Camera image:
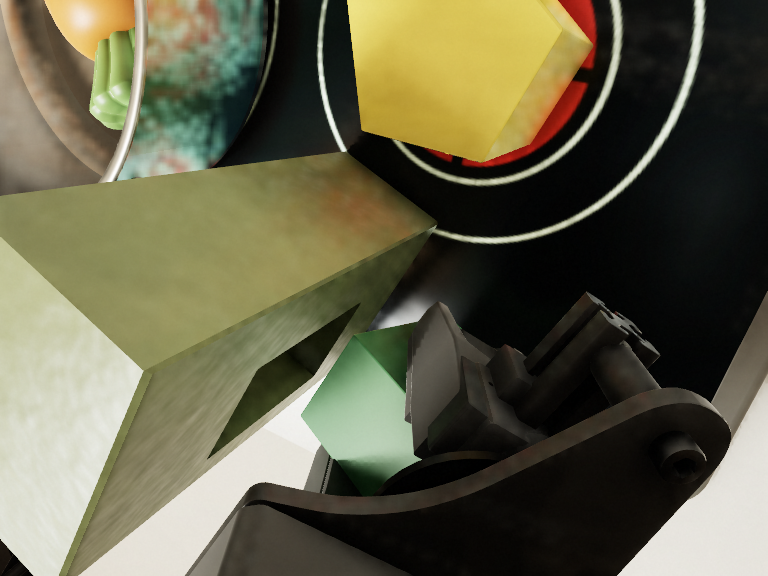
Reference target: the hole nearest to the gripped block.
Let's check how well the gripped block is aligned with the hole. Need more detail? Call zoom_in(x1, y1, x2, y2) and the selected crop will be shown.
zoom_in(150, 180, 520, 550)
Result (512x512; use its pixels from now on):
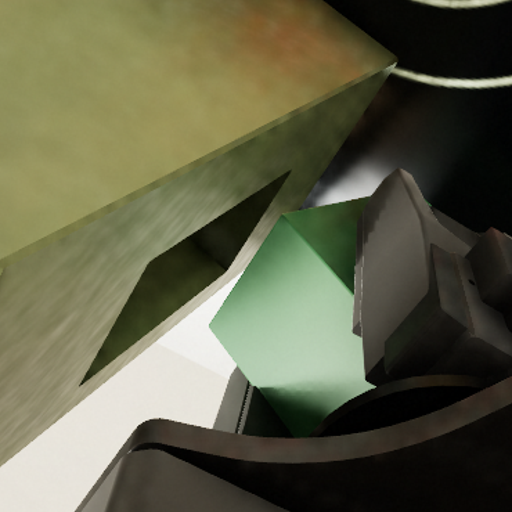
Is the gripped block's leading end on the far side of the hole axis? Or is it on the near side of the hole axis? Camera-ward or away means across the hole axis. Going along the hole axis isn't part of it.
Far side
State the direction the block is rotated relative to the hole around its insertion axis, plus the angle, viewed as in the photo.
clockwise, 2.9°
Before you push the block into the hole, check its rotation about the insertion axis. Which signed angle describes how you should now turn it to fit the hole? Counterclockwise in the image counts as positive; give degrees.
+2.9°
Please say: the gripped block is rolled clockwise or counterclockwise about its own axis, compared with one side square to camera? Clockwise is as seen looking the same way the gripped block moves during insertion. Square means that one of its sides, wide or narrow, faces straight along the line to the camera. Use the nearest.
Counterclockwise
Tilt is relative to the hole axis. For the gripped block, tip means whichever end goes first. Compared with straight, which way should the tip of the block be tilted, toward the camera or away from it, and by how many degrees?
Toward the camera, 13.3°
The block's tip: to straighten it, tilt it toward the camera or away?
Toward, by 13.3°.
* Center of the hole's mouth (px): (195, 267)
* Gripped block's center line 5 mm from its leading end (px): (335, 271)
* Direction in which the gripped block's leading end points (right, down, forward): [-0.63, -0.65, 0.42]
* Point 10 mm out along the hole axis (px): (241, 308)
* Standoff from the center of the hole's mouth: 12.1 mm
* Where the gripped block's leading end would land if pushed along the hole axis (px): (265, 207)
